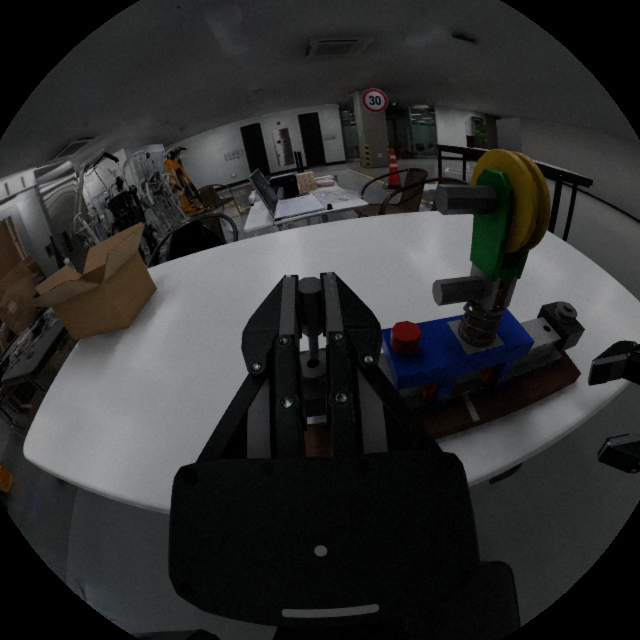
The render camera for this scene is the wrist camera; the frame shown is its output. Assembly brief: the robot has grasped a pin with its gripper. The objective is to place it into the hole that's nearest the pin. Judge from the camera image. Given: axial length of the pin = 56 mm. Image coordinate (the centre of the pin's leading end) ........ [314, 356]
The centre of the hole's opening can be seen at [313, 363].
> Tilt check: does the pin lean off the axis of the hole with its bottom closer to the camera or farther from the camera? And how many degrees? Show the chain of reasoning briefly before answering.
If it were straight, the pin would be seen about 43° from end-on
It's seen about 39° from end-on
Its upper end leans 43 - 39 = 4° closer to the camera, so its bottom points farther from the camera
So: farther, 4 degrees
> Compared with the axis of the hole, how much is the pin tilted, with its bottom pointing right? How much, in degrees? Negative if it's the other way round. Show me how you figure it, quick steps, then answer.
Bottom at [314, 356]
50 mm back along its center line: [310, 294]
If it were straight, that would be at [298, 292]
The difference has a component of 10.7 px right
At about 1.95 px/mm, that's 10.7 / 1.95 = 5.5 mm
Its upper end leans asin(5.5 / 50) = 6° that way, so its bottom points left
So: -6
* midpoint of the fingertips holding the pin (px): [310, 296]
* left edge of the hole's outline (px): [307, 364]
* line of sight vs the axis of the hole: 42 degrees
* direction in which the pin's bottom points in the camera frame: [0.03, 0.74, 0.68]
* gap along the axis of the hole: 4.1 mm
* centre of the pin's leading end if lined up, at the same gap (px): [312, 359]
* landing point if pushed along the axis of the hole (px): [315, 360]
